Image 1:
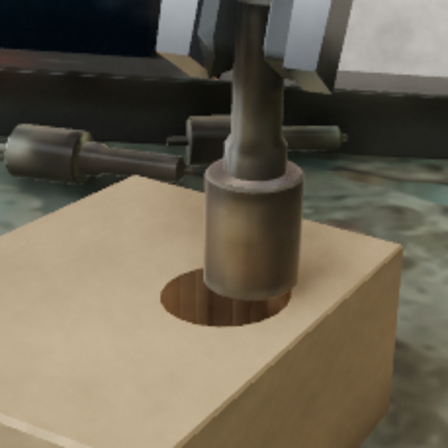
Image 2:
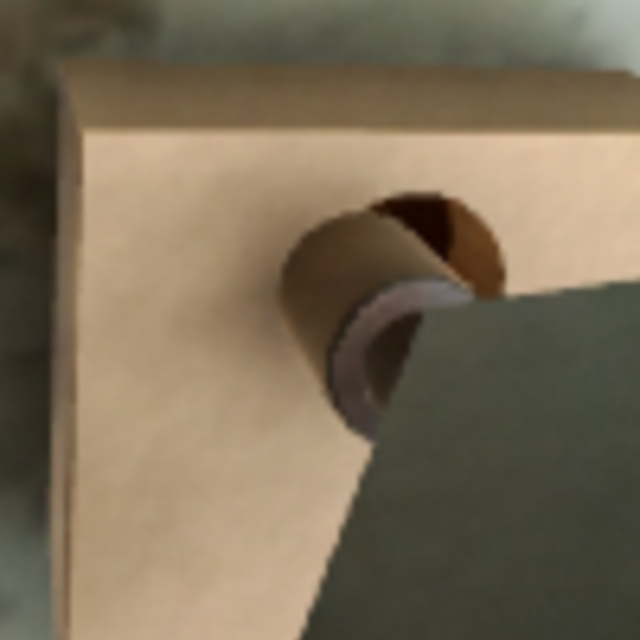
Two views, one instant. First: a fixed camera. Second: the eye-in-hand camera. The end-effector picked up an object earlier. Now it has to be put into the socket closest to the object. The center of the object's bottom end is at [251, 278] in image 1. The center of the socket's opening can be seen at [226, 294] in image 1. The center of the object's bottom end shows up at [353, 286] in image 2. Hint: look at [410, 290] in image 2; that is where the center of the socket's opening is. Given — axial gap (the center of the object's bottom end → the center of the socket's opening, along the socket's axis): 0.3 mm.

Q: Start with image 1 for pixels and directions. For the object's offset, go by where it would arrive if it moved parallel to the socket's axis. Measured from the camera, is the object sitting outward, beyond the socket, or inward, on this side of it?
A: Outward
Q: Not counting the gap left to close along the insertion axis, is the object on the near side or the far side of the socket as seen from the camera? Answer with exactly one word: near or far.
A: far
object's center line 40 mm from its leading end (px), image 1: [260, 13]
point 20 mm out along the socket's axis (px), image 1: [229, 163]
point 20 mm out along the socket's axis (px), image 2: [491, 385]
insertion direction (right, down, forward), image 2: [-0.28, -0.18, 0.94]
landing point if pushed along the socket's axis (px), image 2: [352, 285]
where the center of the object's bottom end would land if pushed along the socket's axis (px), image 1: [251, 280]
